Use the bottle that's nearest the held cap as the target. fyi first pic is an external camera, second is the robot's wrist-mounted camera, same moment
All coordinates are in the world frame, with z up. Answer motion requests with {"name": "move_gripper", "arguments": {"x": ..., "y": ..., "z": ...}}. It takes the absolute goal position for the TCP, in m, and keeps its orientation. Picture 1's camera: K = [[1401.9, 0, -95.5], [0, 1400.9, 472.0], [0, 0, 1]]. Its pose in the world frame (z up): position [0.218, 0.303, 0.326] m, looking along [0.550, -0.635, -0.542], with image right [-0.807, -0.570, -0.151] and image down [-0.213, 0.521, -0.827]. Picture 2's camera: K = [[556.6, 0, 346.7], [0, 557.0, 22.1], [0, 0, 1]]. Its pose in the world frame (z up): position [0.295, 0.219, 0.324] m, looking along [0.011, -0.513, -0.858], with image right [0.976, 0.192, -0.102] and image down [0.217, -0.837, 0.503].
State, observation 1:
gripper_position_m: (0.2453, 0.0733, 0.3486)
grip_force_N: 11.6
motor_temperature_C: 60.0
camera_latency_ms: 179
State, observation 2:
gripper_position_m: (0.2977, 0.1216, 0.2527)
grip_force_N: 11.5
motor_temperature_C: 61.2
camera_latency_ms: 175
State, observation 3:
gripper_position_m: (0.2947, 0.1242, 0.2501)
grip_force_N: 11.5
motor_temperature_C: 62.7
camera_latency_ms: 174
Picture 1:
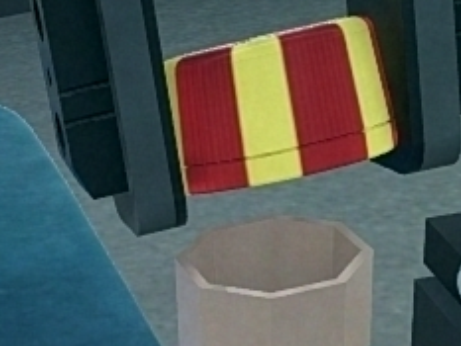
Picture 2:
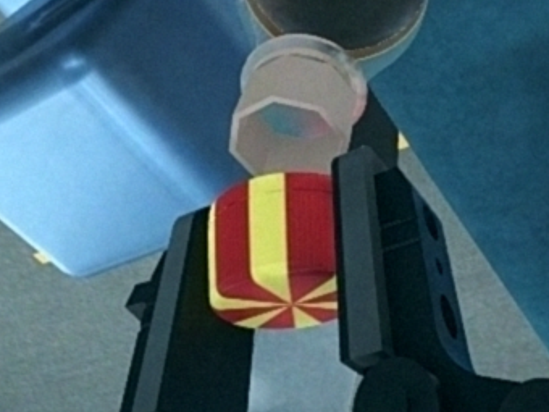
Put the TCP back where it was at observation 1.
{"name": "move_gripper", "arguments": {"x": 0.2453, "y": 0.0733, "z": 0.3486}}
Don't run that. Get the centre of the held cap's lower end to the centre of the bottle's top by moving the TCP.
{"name": "move_gripper", "arguments": {"x": 0.2915, "y": 0.1345, "z": 0.2422}}
